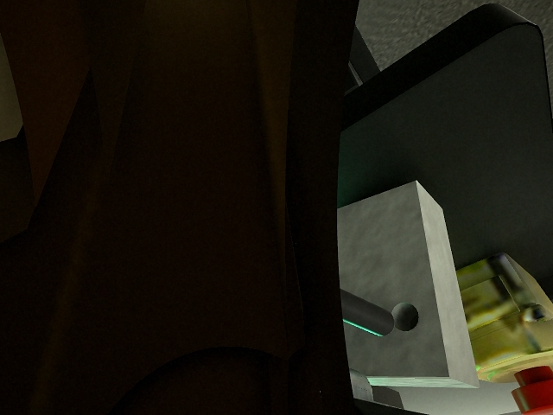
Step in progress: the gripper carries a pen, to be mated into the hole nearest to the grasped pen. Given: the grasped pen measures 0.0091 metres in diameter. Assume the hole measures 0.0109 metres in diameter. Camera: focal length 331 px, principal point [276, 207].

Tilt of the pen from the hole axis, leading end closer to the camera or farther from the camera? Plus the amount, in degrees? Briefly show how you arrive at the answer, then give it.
Leading end at [386, 324]
20 mm back along its center line: [345, 306]
If it were straight, that would be at [356, 310]
The difference has a component of 12.0 px farther from the camera
At about 2.69 px/mm, that's 12.0 / 2.69 = 4.5 mm
Its rear end leans asin(4.5 / 20) = 13° that way, so its leading end points closer to the camera
Final answer: 13° closer
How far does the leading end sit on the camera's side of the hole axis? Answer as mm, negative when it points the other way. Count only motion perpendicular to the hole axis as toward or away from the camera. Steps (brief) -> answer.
Leading end at [386, 324], hole at [404, 316]
Gap along the axis ≈ 15.0 mm
Pushed straight in, it lands at [405, 333]
Its miss has a component of 7.3 px closer to the camera
Scale that way ≈ 2.6 px/mm
Offset = 7.3 / 2.6 = 2.8 mm
Final answer: +2.8
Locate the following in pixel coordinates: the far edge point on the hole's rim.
[392, 310]
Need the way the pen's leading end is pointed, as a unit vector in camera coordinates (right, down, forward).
[0.80, 0.43, 0.40]
